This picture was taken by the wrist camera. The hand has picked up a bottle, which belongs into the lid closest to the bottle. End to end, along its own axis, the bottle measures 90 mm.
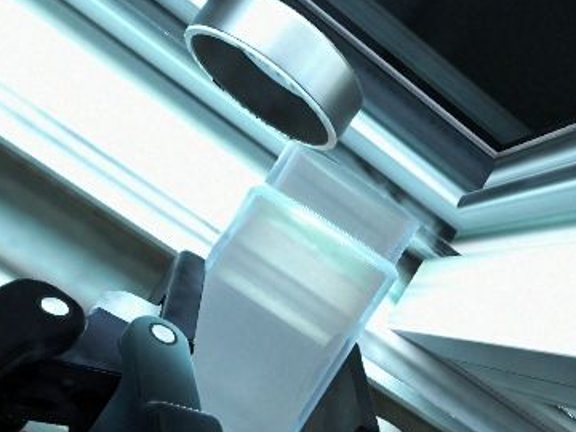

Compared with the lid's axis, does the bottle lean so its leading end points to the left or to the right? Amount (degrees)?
left, 3°

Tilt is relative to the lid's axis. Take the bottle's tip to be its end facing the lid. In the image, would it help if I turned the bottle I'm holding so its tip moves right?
Yes

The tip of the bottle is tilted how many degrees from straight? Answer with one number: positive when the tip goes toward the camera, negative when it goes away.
+8°

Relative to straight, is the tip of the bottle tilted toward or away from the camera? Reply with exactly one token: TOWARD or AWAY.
TOWARD

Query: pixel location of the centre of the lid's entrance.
(260, 93)

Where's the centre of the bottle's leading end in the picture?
(354, 184)

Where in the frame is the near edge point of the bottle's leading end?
(367, 181)

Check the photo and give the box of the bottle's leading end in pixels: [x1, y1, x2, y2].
[289, 140, 420, 225]

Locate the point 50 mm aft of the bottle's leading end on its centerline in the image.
(249, 353)

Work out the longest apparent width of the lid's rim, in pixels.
171 px

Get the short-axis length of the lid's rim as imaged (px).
47 px

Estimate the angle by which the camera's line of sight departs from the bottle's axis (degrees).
84°

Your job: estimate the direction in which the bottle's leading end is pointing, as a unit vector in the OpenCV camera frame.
[0.53, -0.85, -0.04]

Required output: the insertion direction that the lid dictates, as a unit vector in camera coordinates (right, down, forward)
[0.55, -0.83, 0.11]

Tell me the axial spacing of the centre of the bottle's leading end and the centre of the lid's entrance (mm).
5 mm

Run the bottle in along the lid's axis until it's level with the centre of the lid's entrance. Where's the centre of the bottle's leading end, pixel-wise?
(366, 167)
